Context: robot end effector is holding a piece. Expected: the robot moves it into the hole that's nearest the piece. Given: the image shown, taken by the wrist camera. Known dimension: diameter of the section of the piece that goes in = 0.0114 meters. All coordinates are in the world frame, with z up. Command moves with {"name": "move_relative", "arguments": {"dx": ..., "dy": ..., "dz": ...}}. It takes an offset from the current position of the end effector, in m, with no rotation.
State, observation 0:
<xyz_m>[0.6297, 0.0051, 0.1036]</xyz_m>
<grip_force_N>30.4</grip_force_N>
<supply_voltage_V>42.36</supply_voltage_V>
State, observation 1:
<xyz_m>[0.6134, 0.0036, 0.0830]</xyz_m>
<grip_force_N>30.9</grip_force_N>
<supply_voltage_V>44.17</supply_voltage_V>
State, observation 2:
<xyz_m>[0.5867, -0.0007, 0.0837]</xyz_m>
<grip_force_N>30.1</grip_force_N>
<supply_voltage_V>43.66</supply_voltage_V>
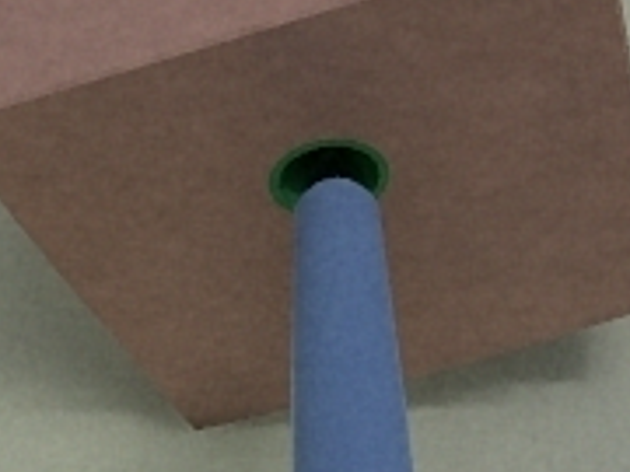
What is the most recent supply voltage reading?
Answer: 43.66 V

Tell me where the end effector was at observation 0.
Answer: [0.6297, 0.0051, 0.1036]
